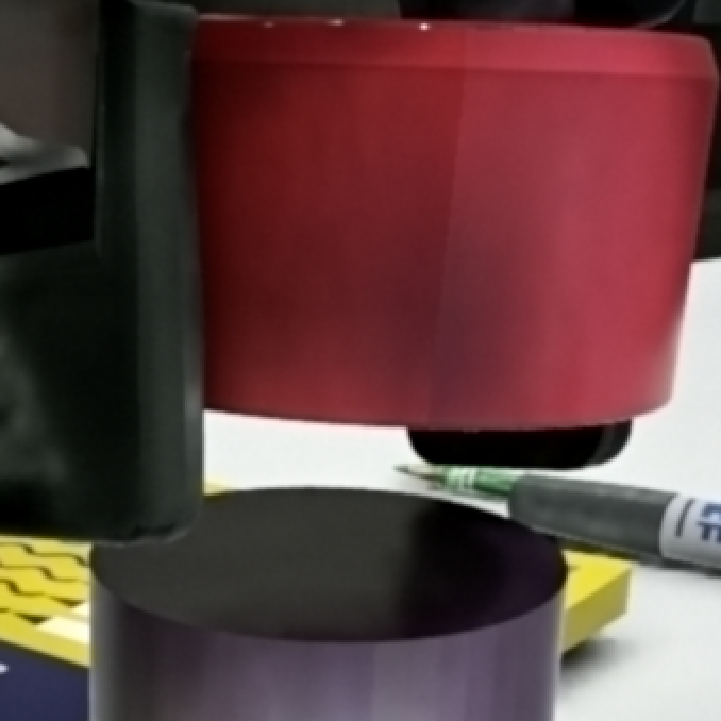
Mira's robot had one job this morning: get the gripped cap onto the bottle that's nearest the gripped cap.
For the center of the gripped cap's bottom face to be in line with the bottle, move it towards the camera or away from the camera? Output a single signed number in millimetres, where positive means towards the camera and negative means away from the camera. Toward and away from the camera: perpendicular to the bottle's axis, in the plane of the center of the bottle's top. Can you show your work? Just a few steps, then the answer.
Bottom at [353, 375], bottle at [325, 553]
Gap along the axis ≈ 16.7 mm
Pushed straight on, it lands at [343, 566]
Its miss has a component of 12.6 px towards the camera
Scale that way ≈ 3.65 px/mm
Offset = 12.6 / 3.65 = 3.5 mm
So: -3.5
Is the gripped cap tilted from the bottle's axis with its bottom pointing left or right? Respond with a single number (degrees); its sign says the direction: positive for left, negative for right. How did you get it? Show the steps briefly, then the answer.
Bottom at [353, 375]
20 mm back along its center line: [376, 126]
If it were straight, that would be at [366, 127]
The difference has a component of 9.8 px right
At about 12.77 px/mm, that's 9.8 / 12.77 = 0.8 mm
Its upper end leans asin(0.8 / 20) = 2° that way, so its bottom points left
So: 2
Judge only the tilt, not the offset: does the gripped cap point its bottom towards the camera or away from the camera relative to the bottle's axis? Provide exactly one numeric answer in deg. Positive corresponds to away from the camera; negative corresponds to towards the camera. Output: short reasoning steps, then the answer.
If it were straight, the gripped cap would be seen about 77° from end-on
It's seen about 82° from end-on
Its upper end leans 82 - 77 = 5° away from the camera, so its bottom points towards the camera
So: -5
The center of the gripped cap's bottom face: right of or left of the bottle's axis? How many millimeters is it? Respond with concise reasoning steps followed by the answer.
Bottom at [353, 375], bottle at [325, 553]
Gap along the axis ≈ 16.7 mm
Pushed straight on, it lands at [343, 566]
Its miss has a component of 19.2 px right
Scale that way ≈ 11.61 px/mm
Offset = 19.2 / 11.61 = 1.7 mm
So: Right, 1.7 mm
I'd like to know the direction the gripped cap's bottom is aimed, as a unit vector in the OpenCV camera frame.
[-0.03, 0.95, 0.30]
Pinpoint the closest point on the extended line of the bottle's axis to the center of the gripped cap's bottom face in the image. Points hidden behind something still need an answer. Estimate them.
[334, 366]
